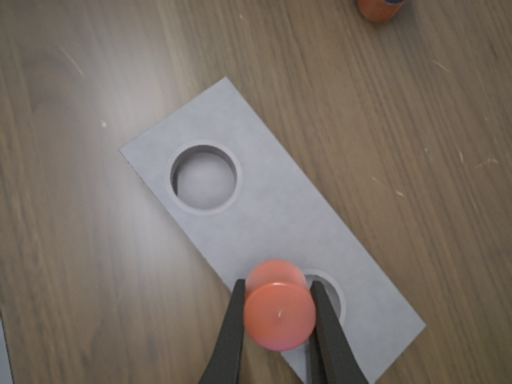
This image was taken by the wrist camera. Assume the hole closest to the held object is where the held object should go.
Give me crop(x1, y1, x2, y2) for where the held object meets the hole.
crop(120, 130, 370, 380)
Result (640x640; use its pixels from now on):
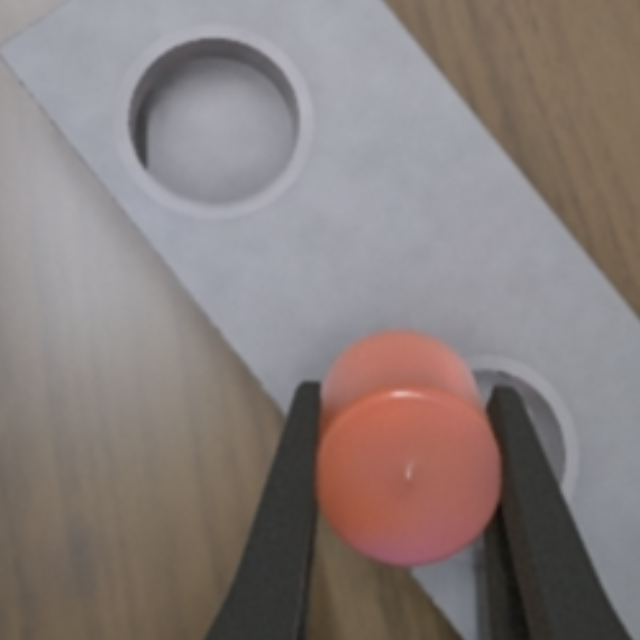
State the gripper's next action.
Tilt the held object's rear end 10° right and 14° toward the top of the picture, pivoting on its leading end. Move the held object 17 mm right and 10 mm toward the bottom of the picture. Then slide it straight in.
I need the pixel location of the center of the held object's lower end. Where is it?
[399, 407]
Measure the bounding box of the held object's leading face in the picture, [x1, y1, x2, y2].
[319, 329, 479, 484]
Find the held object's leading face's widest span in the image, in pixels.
160
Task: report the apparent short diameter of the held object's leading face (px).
154
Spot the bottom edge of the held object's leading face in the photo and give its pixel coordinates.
[399, 484]
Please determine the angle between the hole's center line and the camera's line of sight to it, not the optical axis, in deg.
22
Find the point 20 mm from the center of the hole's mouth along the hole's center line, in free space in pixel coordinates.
[529, 484]
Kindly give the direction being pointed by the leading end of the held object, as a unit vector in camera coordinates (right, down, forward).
[0.01, -0.09, 1.00]
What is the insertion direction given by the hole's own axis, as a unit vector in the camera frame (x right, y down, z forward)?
[-0.17, 0.15, 0.97]
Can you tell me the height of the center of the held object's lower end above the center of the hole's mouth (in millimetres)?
5
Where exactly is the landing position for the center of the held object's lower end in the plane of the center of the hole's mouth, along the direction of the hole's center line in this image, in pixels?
[392, 403]
